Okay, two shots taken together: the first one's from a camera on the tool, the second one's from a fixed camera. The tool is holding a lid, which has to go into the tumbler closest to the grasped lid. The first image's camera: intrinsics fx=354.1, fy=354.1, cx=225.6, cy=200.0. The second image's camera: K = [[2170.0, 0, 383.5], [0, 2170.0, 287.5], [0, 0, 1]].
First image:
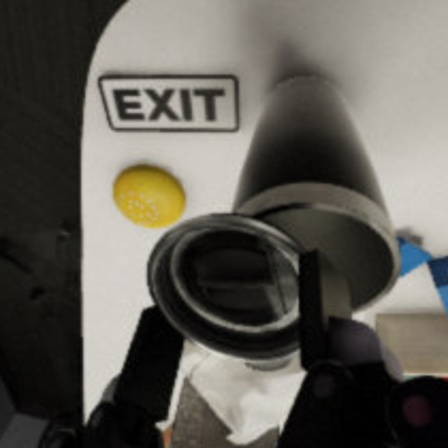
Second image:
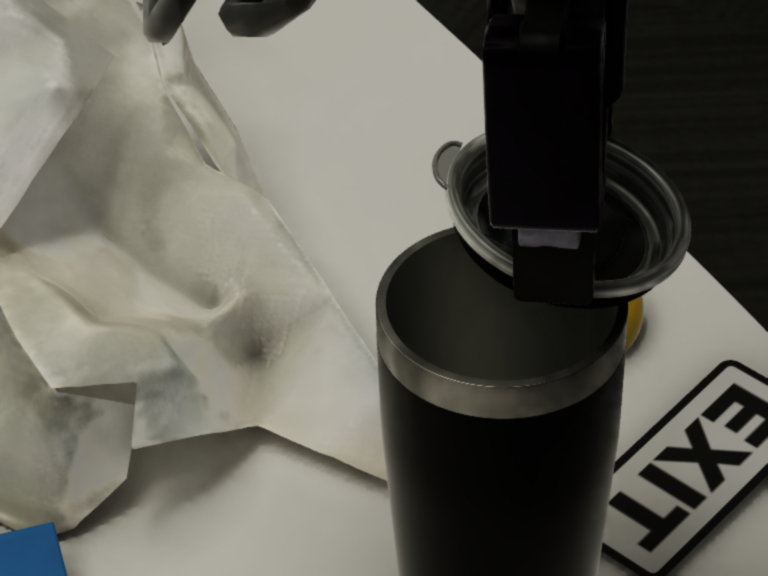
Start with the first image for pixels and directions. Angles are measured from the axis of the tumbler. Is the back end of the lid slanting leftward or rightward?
It slants leftward.
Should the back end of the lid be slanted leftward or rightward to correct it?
It should be slanted rightward.
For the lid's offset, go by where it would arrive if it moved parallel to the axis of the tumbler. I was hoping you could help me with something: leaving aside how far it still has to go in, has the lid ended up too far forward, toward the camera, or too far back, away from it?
back
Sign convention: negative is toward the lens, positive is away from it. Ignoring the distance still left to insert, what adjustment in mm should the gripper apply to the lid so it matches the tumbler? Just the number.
-1.0
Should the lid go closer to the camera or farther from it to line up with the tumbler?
Closer
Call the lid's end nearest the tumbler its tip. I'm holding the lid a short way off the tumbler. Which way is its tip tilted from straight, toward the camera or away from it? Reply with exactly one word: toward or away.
away
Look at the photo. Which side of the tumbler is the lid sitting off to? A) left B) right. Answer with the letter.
A
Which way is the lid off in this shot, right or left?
It's off to the left.
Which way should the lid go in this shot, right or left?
It should go right.
